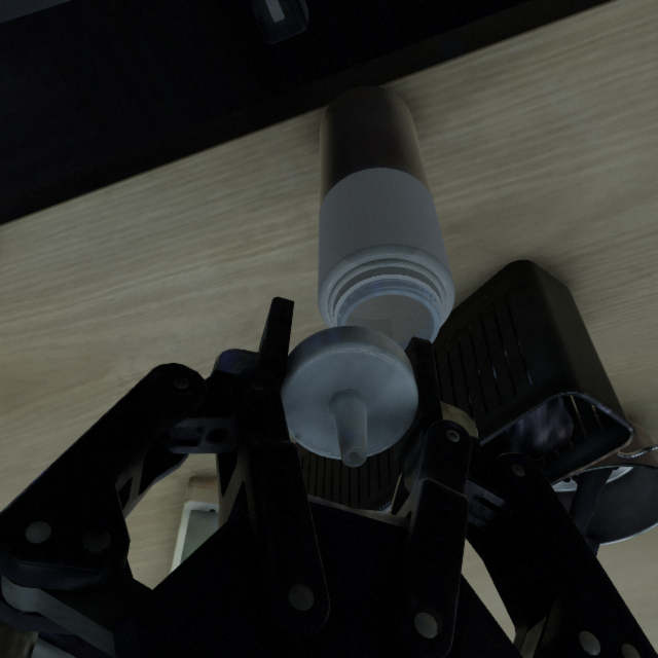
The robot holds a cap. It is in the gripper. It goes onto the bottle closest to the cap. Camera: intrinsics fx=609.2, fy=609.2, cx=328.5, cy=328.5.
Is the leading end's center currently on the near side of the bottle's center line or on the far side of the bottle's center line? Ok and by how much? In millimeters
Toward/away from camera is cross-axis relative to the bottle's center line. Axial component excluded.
near side, 7 mm

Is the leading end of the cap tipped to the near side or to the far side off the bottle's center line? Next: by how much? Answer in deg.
far side, 16°

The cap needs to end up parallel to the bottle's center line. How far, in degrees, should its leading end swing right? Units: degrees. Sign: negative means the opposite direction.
3

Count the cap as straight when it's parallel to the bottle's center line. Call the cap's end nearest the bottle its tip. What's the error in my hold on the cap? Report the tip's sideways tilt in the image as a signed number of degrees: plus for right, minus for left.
-3°

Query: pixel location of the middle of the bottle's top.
(389, 329)

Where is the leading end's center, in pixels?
(346, 385)

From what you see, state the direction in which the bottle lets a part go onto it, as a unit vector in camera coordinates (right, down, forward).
[-0.01, -0.69, 0.73]

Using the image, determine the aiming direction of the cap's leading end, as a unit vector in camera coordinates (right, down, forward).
[-0.03, -0.45, 0.89]

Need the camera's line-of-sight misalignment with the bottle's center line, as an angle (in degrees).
44°

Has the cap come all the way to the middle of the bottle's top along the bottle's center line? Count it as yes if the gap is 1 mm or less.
no

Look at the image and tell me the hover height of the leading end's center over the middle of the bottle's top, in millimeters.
30 mm

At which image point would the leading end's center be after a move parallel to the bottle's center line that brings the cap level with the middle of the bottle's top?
(344, 318)
